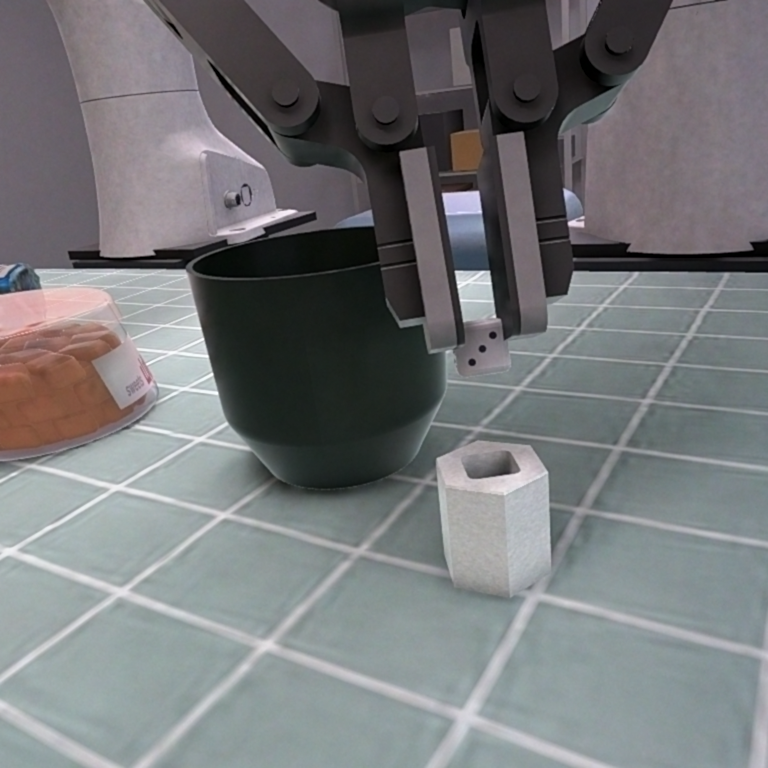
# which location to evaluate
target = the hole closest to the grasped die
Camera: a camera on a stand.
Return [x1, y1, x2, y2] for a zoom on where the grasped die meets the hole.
[380, 310, 620, 550]
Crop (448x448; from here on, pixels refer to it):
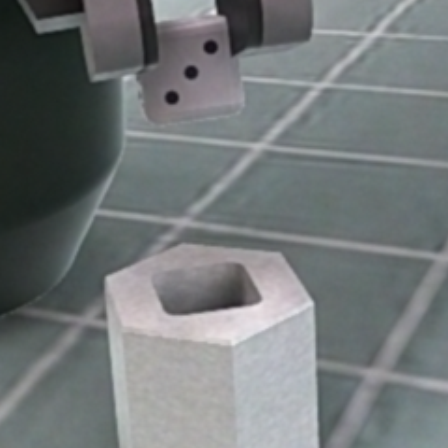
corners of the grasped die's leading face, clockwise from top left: [140, 118], [234, 105], [248, 115], [147, 129]
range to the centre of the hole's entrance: 16.8 cm

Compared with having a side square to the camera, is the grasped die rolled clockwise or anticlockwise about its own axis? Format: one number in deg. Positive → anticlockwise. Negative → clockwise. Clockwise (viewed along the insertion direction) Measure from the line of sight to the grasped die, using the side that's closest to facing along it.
5
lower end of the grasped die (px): [192, 117]

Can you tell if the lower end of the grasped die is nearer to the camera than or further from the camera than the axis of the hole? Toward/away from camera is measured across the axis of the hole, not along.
nearer
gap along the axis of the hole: 23 mm
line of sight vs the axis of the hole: 62 degrees
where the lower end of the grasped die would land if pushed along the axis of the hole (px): [203, 294]
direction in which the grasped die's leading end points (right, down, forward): [0.15, 0.98, 0.12]

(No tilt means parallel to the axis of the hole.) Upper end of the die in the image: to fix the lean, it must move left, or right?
right

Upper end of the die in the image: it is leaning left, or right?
left

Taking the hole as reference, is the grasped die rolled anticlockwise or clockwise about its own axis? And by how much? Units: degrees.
5 degrees clockwise

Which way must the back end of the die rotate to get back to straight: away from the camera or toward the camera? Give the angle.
Toward the camera, 14°

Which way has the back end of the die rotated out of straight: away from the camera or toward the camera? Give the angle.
Away from the camera, 14°
